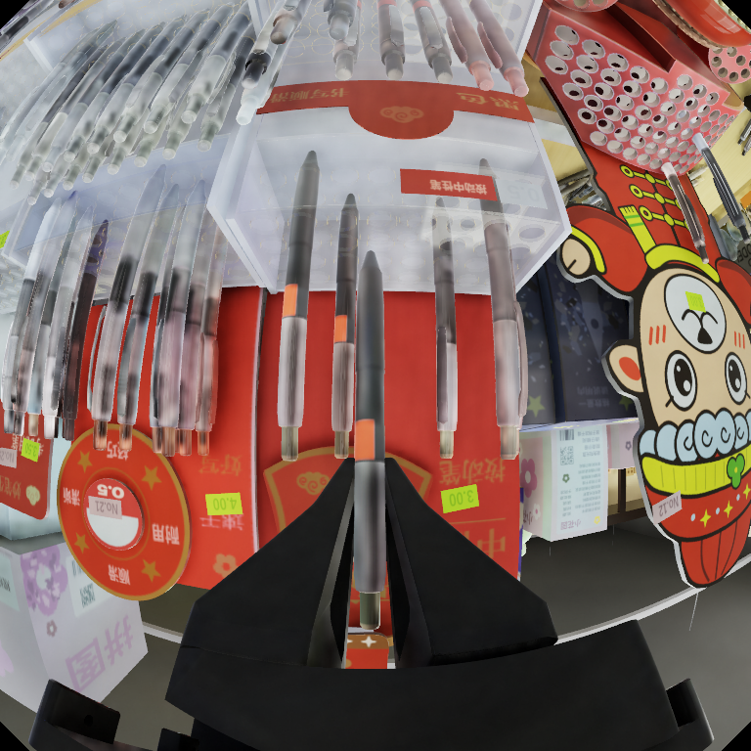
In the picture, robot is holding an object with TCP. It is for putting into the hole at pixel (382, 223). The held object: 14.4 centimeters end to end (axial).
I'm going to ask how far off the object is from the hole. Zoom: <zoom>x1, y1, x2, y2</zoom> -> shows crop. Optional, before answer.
<zoom>280, 140, 440, 300</zoom>
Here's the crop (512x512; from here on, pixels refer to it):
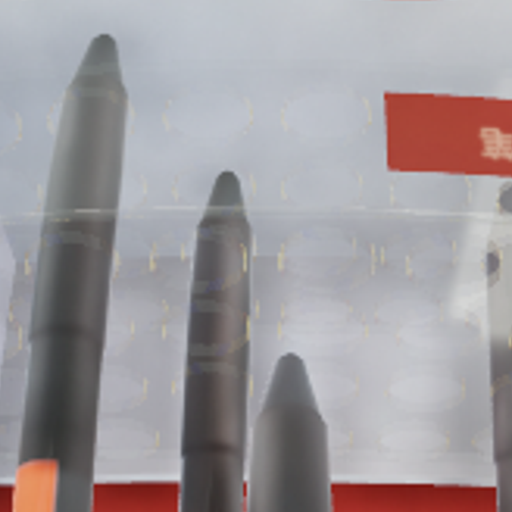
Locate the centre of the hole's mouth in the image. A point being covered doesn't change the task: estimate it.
(327, 265)
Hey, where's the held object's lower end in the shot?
(290, 358)
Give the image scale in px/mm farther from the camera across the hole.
4.4
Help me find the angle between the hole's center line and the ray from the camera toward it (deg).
53.0
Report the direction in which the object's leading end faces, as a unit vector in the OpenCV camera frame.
[0.00, -0.91, 0.40]
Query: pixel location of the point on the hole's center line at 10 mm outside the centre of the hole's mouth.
(327, 326)
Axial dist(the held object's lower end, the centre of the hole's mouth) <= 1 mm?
No
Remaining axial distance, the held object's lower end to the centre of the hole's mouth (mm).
9.3 mm
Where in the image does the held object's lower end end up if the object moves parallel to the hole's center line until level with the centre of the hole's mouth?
(290, 303)
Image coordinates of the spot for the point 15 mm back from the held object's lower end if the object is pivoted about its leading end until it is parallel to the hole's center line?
(289, 453)
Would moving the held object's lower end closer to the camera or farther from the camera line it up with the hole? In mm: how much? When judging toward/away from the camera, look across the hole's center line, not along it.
9.1 mm closer
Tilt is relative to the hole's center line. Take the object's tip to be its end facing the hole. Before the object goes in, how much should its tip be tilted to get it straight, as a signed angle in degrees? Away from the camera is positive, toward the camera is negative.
-11.7°
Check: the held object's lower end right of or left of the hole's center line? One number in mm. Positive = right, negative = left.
-5.0
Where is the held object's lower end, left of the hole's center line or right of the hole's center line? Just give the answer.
Left
